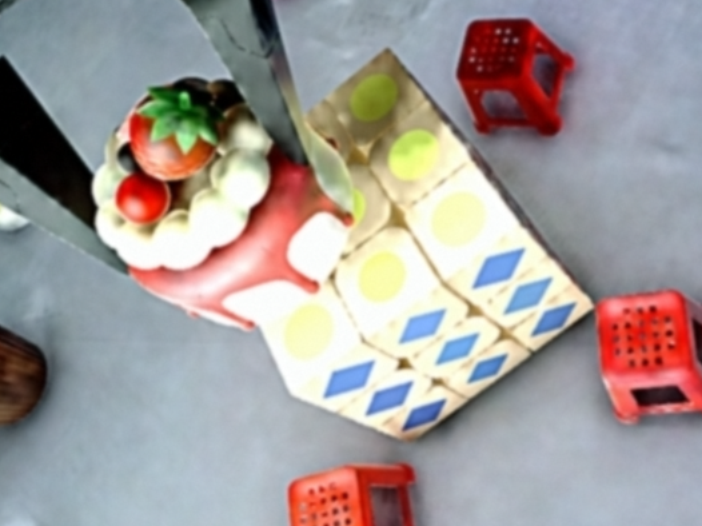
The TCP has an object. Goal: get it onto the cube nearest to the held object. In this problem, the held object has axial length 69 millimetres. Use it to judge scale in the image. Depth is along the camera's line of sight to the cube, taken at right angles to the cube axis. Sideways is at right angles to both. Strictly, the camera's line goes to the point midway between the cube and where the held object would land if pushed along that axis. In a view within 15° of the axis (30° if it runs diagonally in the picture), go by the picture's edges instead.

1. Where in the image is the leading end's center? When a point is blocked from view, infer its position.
(260, 221)

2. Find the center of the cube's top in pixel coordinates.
(343, 209)

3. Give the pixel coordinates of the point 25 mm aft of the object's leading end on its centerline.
(213, 190)

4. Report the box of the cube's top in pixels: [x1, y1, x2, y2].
[197, 43, 521, 397]

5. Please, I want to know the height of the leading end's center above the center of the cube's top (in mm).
23.3

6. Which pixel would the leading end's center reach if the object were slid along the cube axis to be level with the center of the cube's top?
(299, 246)

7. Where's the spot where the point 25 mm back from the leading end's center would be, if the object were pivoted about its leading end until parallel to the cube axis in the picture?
(214, 190)

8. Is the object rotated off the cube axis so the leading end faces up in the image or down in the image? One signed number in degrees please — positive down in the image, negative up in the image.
0

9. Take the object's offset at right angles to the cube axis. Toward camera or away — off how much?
6.0 mm away from the camera.

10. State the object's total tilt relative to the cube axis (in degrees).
0
